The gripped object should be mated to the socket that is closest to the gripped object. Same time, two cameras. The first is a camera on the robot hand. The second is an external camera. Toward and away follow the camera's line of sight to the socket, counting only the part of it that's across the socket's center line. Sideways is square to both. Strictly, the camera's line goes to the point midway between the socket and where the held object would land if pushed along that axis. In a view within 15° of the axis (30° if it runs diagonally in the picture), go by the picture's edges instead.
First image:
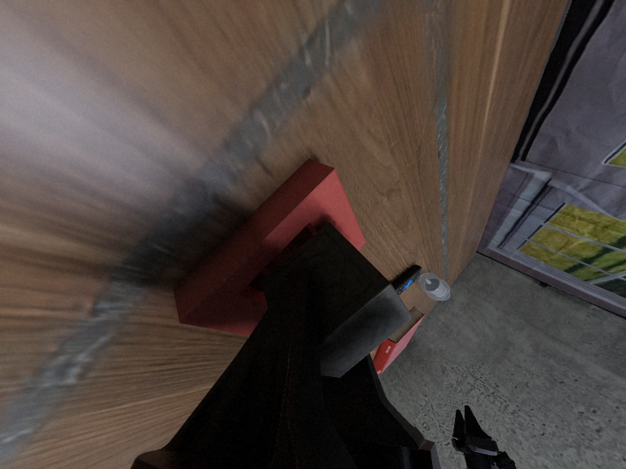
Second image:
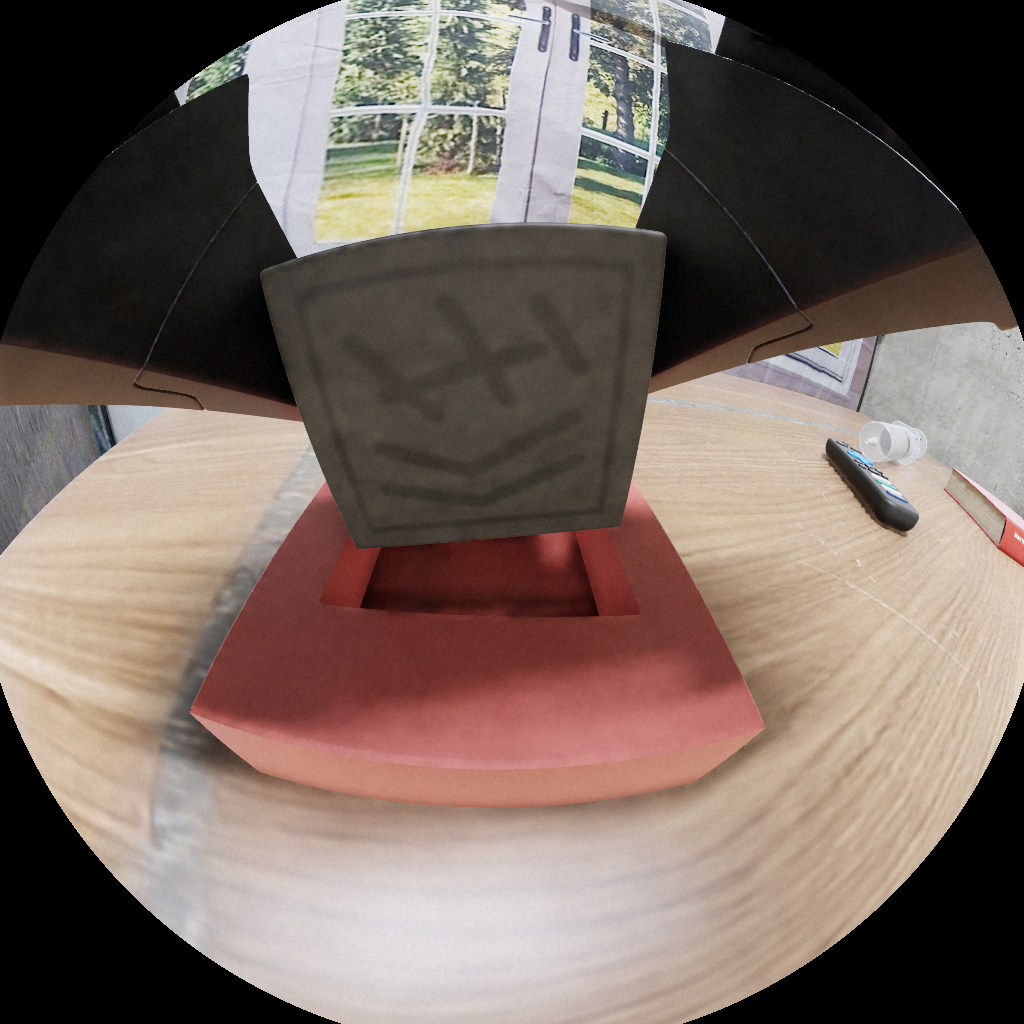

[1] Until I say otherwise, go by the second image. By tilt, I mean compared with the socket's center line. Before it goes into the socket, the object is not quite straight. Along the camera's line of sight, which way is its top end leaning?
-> Toward the camera
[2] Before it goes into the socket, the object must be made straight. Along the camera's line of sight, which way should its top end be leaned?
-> Away from the camera
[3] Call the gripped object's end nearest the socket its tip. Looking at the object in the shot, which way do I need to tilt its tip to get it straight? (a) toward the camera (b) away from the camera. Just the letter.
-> a
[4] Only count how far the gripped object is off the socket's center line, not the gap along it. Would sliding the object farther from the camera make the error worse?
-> Yes
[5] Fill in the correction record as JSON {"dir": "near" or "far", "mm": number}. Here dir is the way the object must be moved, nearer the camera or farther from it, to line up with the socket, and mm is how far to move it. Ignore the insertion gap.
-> {"dir": "near", "mm": 11.3}
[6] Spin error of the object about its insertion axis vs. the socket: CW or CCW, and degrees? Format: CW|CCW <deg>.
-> CCW 3
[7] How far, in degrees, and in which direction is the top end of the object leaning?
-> 7° to the left
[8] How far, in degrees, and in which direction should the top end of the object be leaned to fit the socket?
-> 7° to the right
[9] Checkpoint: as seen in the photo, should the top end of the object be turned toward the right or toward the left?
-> right
